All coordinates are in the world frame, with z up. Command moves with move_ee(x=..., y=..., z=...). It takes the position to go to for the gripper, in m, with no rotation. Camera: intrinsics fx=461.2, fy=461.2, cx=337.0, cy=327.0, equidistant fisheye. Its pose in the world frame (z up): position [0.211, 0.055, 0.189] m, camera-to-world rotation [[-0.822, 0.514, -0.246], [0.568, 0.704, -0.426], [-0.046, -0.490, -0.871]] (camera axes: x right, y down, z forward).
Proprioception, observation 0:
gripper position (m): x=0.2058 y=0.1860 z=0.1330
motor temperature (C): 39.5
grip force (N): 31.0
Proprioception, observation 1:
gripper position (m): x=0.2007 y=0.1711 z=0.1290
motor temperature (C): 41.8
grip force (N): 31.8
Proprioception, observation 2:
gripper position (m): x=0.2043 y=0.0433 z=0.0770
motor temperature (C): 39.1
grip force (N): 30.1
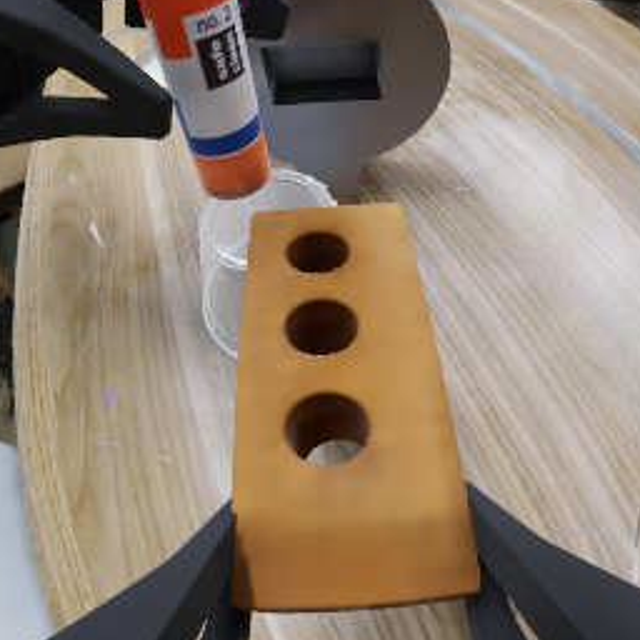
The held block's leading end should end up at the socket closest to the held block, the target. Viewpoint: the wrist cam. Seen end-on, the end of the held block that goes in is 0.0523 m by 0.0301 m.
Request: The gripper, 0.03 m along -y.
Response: move_ee(x=0.2043, y=0.0133, z=0.0770)
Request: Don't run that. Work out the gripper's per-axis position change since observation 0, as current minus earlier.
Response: x=-0.0015 y=-0.1427 z=-0.0560
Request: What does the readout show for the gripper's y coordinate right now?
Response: 0.0433
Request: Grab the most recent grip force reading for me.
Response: 30.1 N
